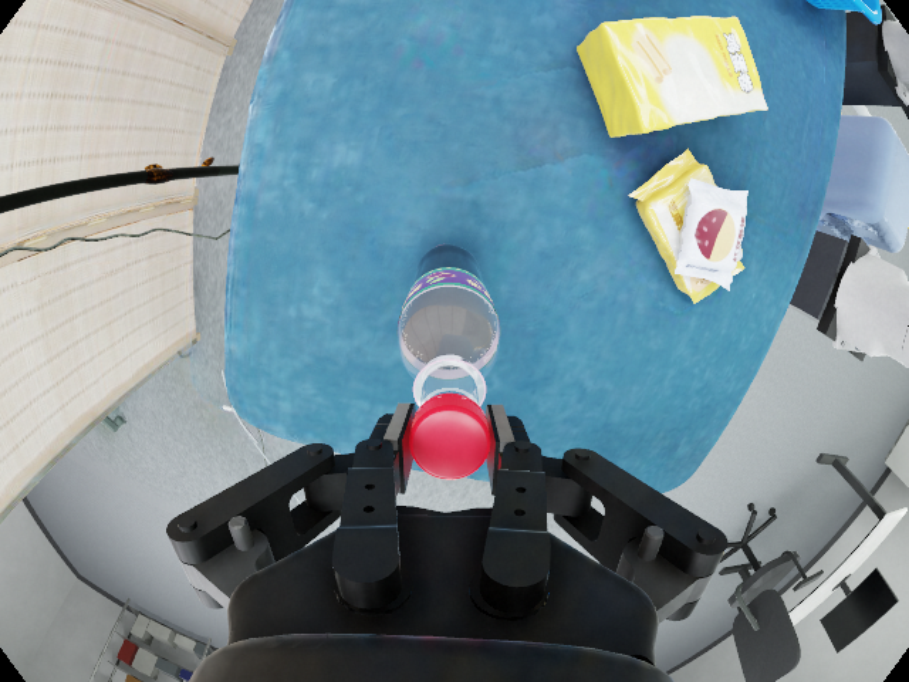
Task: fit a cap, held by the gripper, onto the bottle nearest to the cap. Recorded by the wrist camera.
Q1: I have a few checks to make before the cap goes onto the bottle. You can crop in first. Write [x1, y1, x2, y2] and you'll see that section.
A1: [380, 350, 530, 500]
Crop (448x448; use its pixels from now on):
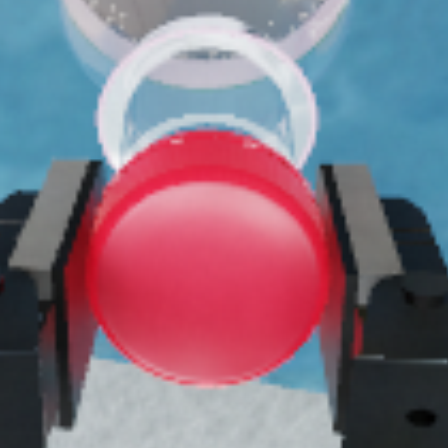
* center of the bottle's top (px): (208, 188)
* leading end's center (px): (208, 238)
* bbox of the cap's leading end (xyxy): [95, 130, 321, 338]
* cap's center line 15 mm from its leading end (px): (207, 280)
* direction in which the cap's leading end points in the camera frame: [-0.01, -0.12, 0.99]
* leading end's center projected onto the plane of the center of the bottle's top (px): (208, 206)
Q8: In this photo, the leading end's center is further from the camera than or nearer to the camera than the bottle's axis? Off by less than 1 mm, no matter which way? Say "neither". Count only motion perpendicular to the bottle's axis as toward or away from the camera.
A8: further
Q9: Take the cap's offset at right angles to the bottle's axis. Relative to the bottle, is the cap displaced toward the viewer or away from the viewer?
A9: Away from the viewer
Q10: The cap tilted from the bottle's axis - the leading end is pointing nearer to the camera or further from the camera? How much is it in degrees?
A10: further, 18°
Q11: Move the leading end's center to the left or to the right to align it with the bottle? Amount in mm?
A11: 0.0 mm
